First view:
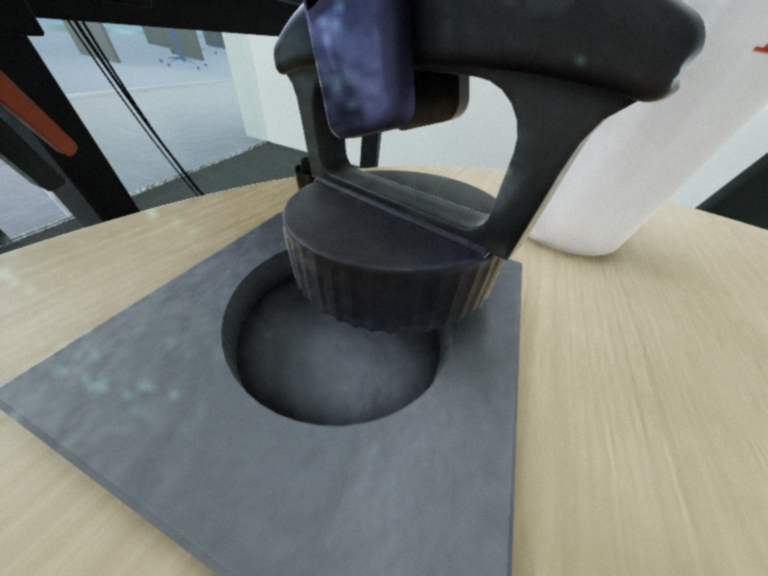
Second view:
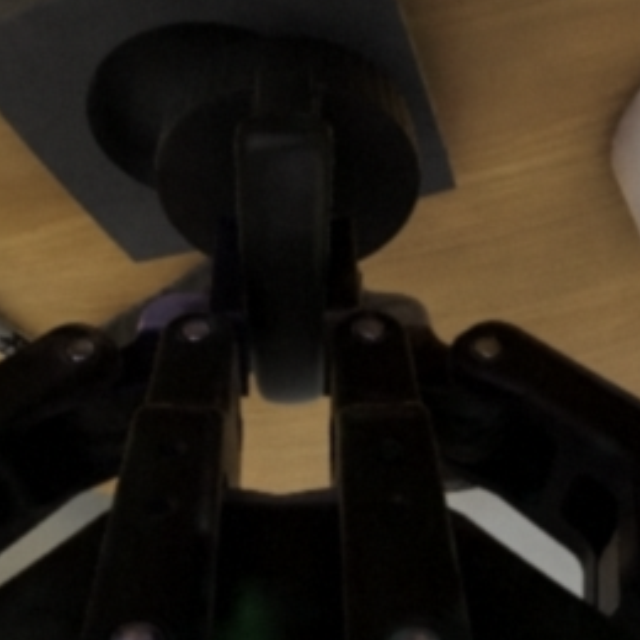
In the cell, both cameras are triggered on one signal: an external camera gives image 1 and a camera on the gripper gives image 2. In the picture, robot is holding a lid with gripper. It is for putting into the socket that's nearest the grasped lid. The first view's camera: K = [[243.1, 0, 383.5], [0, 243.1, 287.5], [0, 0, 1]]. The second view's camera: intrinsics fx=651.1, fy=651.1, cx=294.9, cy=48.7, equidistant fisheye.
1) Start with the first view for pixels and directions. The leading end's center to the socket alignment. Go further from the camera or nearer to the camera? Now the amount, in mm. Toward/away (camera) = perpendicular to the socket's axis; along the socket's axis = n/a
17.5 mm nearer
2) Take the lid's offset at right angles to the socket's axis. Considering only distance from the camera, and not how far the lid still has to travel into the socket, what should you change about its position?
Move it closer to the camera
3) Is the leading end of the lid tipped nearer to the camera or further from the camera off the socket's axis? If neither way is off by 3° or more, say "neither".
nearer
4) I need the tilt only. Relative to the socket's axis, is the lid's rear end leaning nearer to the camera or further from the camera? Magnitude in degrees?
5° further
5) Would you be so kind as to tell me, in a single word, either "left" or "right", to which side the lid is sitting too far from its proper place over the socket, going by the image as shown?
right
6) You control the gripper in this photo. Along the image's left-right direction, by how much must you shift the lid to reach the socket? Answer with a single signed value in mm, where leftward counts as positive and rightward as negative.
+14.3 mm
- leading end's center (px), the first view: x=393, y=259
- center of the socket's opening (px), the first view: x=345, y=304
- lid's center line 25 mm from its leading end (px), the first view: x=397, y=189
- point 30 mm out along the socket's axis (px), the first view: x=347, y=228
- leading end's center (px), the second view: x=287, y=141
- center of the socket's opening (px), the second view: x=208, y=124
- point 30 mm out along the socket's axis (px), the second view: x=199, y=206
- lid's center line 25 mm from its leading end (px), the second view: x=286, y=203
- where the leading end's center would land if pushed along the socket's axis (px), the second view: x=287, y=122
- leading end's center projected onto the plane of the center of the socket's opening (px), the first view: x=389, y=274
